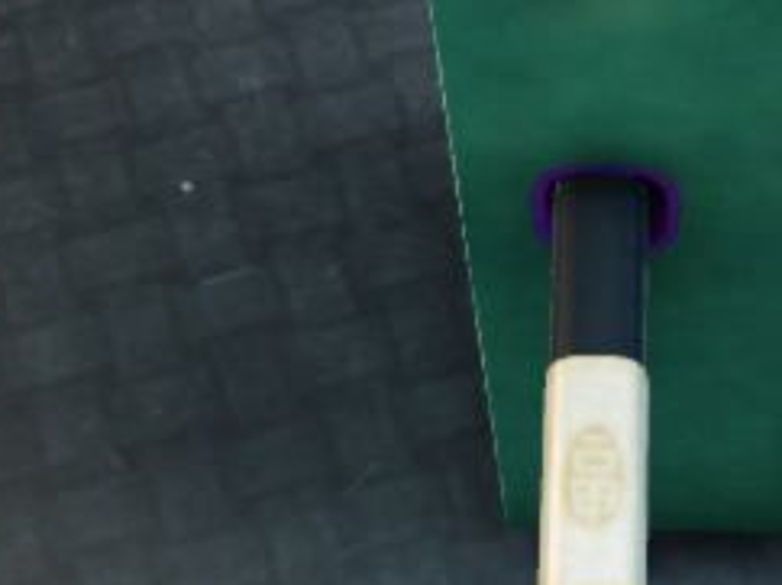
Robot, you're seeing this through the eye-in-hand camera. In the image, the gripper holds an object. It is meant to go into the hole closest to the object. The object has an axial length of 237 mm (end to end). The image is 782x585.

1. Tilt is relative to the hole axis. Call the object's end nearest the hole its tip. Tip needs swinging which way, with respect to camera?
Toward the camera.

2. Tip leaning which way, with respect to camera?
Away from the camera.

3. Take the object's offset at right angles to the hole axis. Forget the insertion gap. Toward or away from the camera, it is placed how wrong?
Too much toward the camera

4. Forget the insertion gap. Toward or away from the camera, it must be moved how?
Away from the camera
